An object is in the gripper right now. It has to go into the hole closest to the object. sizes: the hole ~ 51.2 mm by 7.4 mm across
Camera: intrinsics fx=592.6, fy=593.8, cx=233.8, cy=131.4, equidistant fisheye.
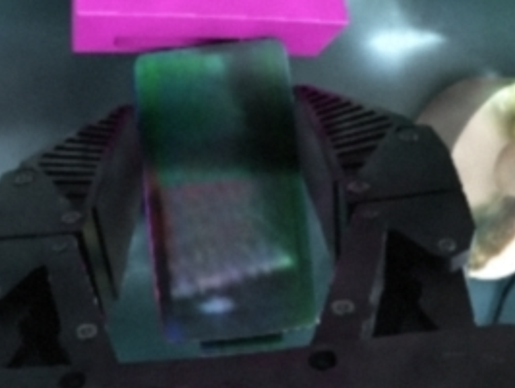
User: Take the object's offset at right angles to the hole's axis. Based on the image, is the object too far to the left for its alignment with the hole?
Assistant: No

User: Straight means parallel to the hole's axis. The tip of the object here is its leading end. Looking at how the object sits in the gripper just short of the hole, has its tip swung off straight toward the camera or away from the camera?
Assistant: Its tip has swung 9° toward the camera.

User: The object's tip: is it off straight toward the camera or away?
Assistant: Toward, by 9°.

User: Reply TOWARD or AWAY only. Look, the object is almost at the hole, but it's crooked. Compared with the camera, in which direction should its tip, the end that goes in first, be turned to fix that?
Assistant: AWAY

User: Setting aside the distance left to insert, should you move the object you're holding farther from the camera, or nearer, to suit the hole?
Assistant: Nearer

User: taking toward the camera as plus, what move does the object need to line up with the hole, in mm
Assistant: +2.4 mm

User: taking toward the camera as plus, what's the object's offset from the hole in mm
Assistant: -2.4 mm
